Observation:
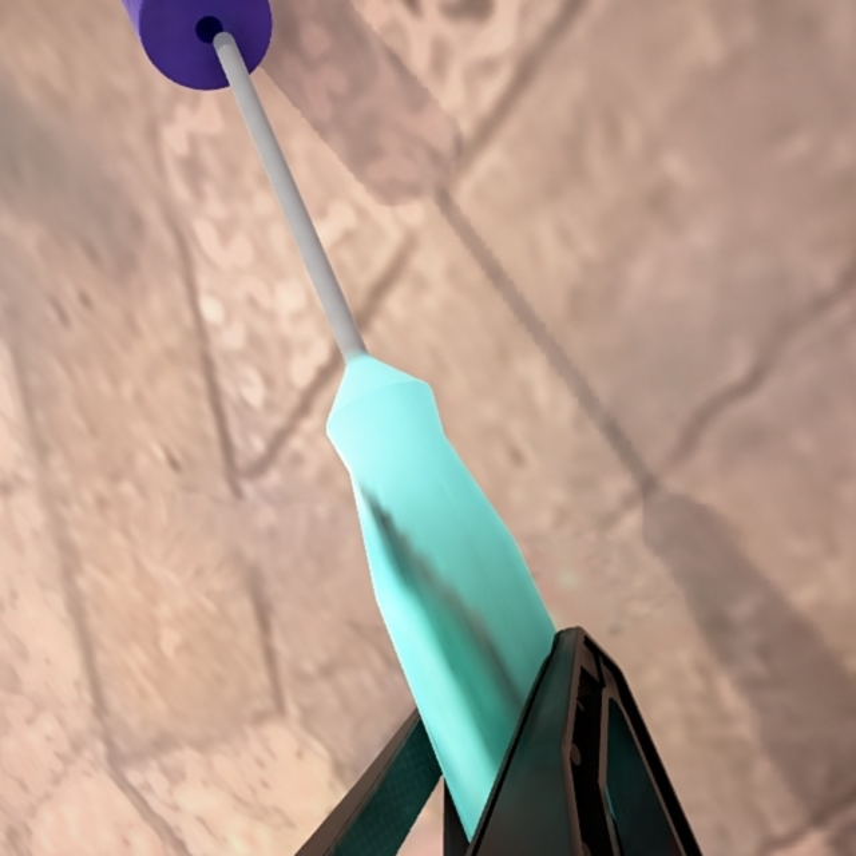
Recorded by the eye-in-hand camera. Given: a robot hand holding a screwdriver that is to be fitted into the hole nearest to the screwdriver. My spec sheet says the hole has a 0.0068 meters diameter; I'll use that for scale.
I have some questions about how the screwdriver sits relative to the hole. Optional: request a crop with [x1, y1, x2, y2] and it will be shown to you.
[170, 0, 310, 140]
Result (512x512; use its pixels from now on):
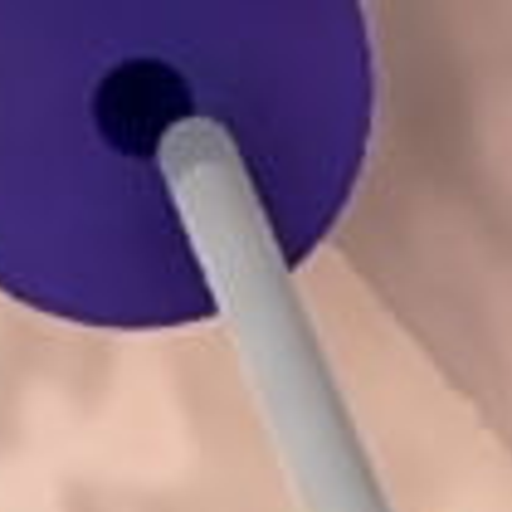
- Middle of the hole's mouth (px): (144, 109)
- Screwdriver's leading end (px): (196, 152)
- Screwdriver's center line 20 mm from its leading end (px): (284, 362)
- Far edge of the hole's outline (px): (168, 153)
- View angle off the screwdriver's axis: 39 degrees
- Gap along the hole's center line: 3.2 mm
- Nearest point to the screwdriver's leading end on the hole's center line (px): (159, 137)
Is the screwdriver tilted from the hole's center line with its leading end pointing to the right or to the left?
Right
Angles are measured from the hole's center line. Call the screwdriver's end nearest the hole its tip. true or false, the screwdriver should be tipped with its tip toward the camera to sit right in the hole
false
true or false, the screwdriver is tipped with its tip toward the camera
true
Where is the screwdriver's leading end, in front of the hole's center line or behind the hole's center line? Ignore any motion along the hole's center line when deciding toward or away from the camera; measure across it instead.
Behind
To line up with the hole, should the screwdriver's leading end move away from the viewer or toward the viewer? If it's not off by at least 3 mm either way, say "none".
none
